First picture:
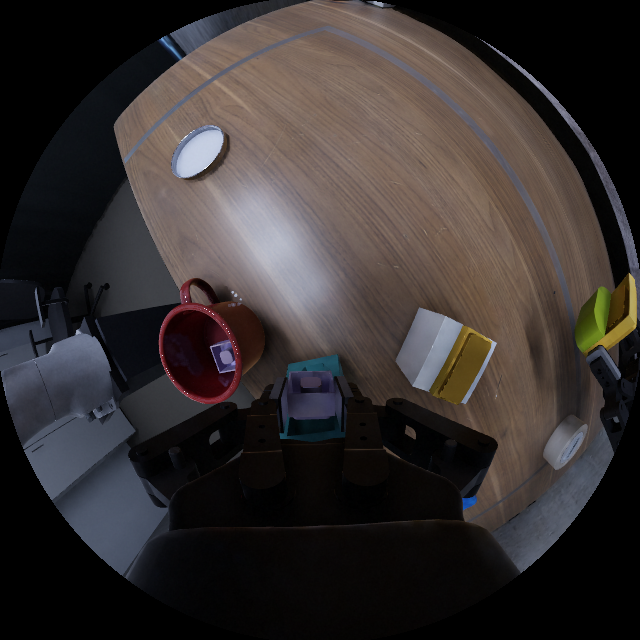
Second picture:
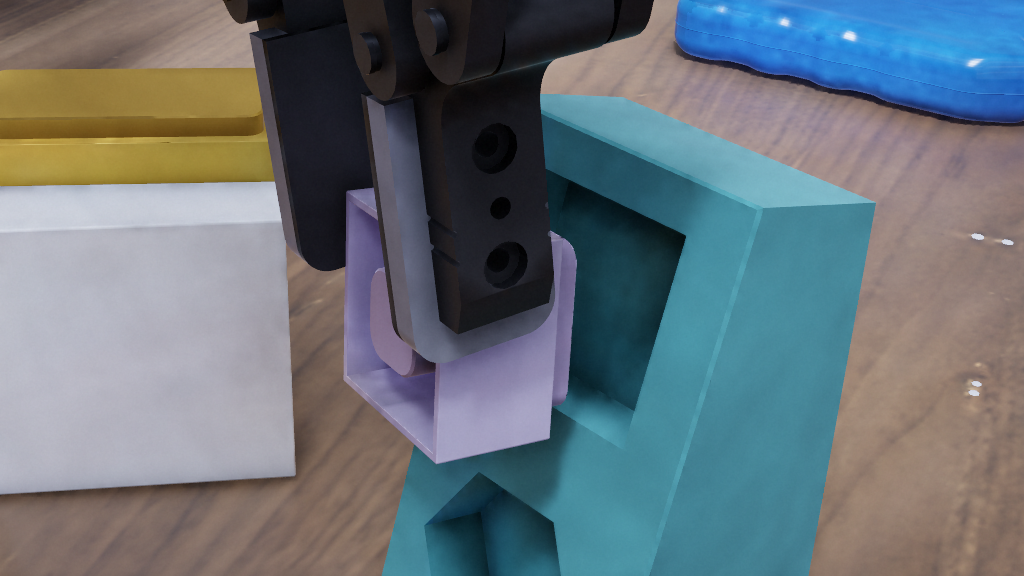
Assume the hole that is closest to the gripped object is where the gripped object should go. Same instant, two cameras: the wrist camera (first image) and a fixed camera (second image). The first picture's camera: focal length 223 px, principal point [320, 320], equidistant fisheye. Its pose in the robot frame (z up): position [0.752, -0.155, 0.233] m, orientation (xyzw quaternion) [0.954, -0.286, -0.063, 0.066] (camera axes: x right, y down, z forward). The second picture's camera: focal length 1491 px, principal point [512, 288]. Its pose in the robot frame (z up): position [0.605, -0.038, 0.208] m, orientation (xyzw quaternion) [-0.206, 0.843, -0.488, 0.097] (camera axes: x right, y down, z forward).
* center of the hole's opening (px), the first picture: [311, 415]
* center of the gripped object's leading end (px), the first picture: [311, 408]
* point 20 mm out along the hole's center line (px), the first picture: [303, 398]
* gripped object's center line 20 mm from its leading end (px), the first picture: [310, 386]
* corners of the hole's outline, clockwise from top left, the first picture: [291, 402], [333, 395], [334, 430], [286, 436]
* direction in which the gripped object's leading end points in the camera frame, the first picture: [0.01, 0.97, 0.25]
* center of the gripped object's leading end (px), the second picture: [527, 299]
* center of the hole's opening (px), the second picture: [569, 299]
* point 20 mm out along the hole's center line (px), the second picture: [481, 309]
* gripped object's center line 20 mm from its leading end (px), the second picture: [412, 319]
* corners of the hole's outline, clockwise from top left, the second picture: [518, 155], [686, 235], [622, 449], [467, 355]
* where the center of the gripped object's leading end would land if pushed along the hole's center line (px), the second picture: [558, 296]
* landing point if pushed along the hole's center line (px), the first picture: [314, 414]
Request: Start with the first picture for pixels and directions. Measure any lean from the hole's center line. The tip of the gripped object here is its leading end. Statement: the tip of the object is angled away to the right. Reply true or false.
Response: false
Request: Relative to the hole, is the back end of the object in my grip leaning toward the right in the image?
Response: Yes
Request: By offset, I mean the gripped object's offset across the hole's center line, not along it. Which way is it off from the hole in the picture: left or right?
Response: Right
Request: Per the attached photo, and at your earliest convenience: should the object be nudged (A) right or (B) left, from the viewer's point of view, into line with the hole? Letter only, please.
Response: B
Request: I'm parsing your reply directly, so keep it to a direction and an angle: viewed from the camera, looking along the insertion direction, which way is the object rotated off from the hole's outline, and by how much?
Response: counterclockwise 5°
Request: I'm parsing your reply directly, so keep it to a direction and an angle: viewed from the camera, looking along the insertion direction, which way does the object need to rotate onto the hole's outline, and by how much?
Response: clockwise 5°
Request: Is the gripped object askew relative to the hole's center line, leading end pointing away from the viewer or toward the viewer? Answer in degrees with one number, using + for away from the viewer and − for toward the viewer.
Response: -6
